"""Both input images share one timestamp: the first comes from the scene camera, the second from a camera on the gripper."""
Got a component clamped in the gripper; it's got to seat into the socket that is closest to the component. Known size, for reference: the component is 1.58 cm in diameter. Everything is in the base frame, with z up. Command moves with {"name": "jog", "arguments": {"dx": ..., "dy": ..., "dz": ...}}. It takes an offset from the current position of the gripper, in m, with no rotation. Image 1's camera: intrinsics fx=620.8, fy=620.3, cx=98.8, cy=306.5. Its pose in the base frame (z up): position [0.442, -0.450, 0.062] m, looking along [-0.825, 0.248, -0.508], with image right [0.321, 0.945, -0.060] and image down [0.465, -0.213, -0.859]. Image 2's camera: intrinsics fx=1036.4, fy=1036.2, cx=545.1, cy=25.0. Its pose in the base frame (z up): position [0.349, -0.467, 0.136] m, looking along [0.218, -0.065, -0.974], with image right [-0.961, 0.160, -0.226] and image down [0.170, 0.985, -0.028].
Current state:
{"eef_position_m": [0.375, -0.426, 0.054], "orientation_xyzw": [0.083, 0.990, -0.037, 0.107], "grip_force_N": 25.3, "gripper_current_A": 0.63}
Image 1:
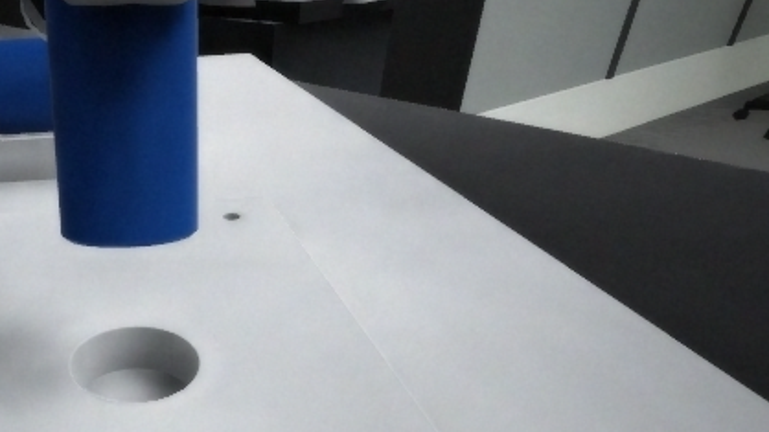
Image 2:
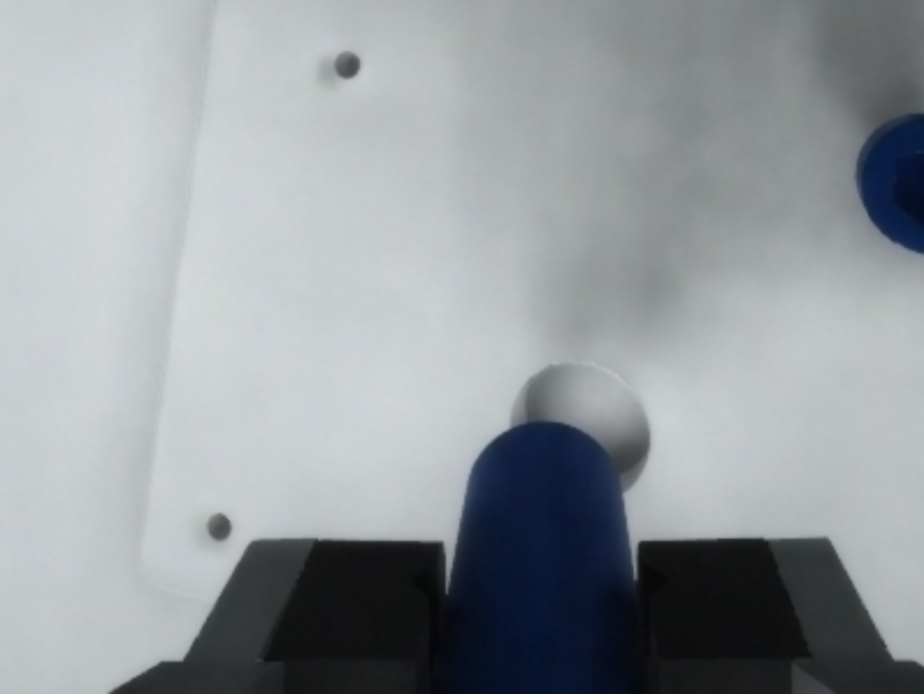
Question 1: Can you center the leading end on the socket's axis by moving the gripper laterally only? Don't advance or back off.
{"name": "jog", "arguments": {"dx": 0.000, "dy": 0.000, "dz": 0.000}}
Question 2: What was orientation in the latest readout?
[0.083, 0.990, -0.037, 0.107]
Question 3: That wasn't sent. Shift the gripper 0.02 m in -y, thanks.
{"name": "jog", "arguments": {"dx": 0.000, "dy": -0.020, "dz": 0.000}}
